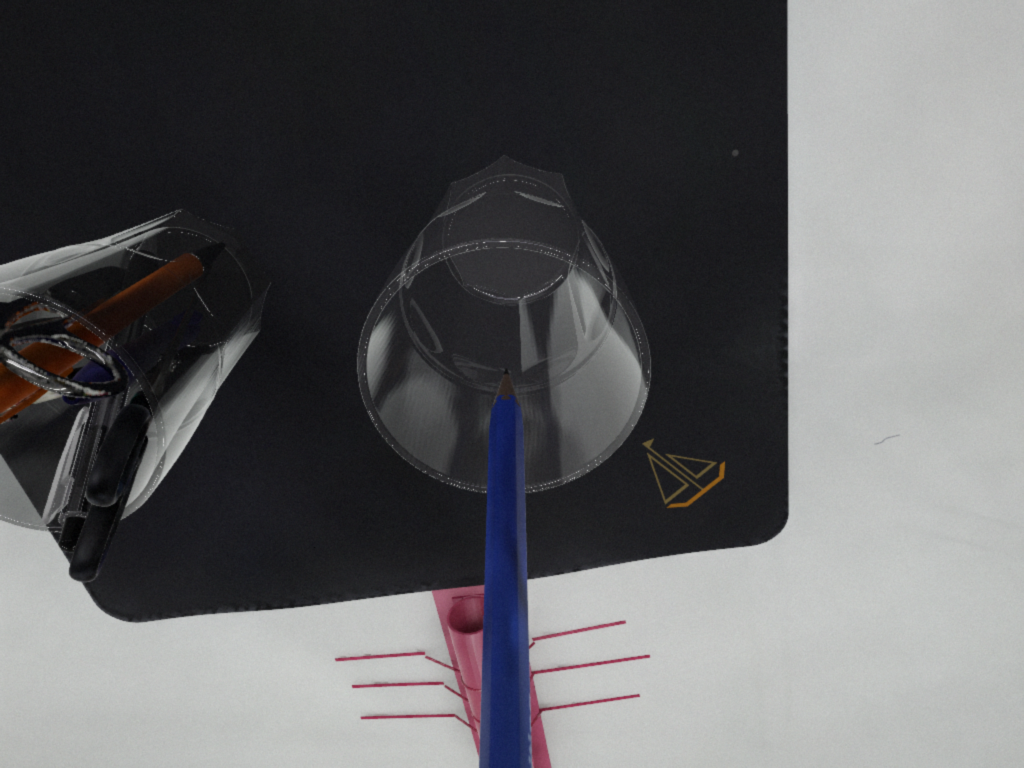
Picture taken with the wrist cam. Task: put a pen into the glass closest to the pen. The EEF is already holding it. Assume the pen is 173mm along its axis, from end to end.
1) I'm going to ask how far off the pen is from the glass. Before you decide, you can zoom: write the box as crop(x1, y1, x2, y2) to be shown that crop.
crop(260, 70, 780, 590)
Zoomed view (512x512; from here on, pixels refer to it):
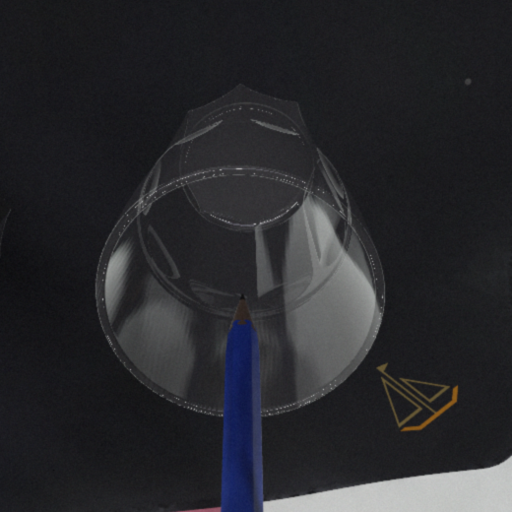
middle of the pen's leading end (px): (242, 294)
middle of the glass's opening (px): (239, 305)
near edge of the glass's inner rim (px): (245, 175)
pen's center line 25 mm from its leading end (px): (242, 356)
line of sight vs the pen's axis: 35.7 deg
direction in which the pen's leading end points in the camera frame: [0.00, -0.60, 0.80]
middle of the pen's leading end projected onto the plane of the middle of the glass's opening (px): (243, 286)
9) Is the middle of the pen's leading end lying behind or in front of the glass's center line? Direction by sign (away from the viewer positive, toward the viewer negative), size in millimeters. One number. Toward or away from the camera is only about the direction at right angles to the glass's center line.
-5.7
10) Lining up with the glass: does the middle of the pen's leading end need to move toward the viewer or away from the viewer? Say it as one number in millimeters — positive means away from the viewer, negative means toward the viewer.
+5.7
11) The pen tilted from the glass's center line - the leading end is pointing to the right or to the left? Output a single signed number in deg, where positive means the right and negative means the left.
-1.4
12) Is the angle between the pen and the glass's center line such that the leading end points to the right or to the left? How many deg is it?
1.4 deg left
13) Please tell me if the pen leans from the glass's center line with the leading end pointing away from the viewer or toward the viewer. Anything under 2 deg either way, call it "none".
toward
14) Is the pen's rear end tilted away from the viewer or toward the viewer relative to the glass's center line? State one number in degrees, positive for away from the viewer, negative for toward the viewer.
+6.4
